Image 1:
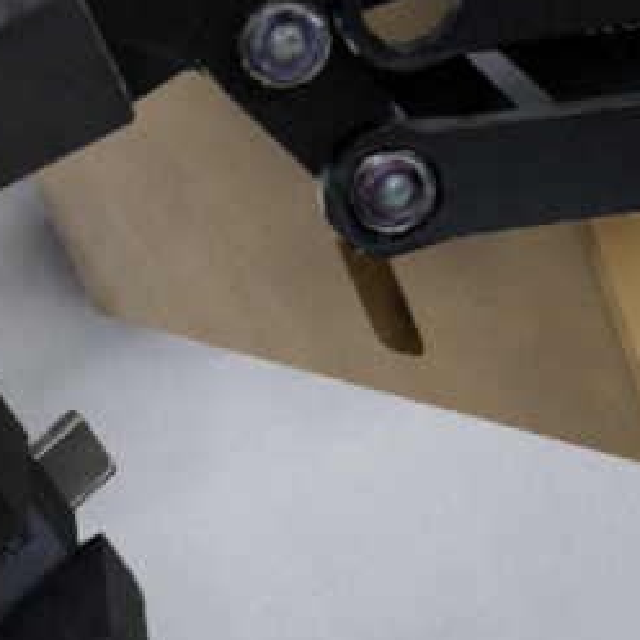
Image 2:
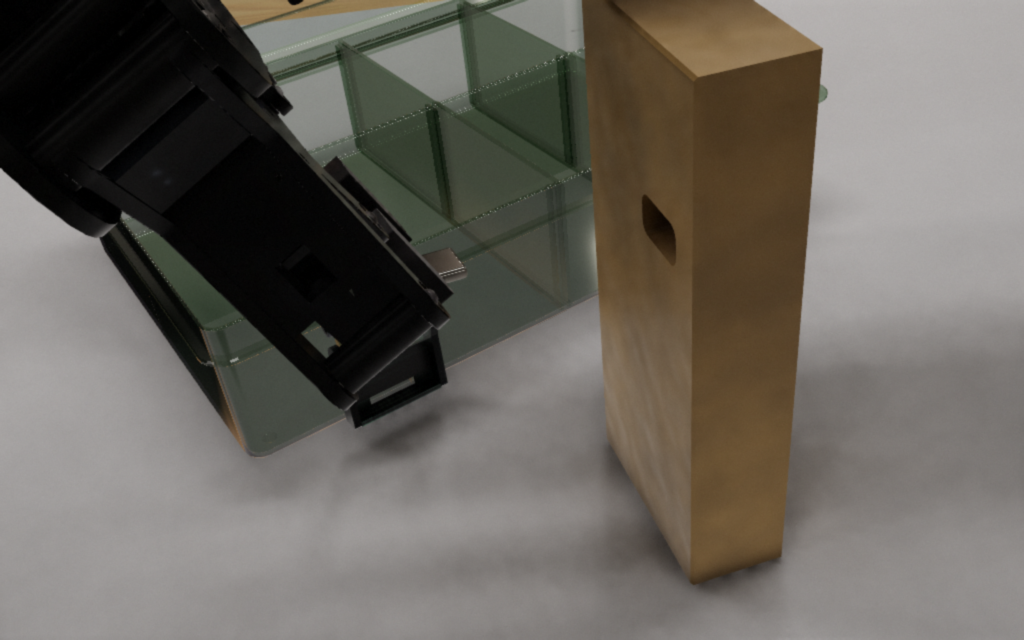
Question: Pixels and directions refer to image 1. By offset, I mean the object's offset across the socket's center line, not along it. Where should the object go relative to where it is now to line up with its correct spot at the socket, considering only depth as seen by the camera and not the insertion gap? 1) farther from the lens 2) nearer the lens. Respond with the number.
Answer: 1
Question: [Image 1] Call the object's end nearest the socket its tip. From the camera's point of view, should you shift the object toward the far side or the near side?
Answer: The far side
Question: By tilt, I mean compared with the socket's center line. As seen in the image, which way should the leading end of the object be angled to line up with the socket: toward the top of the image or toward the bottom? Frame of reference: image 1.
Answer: bottom
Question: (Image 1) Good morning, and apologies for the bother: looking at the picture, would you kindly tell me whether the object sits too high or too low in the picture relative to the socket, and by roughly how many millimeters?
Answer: Too high, by 5 mm
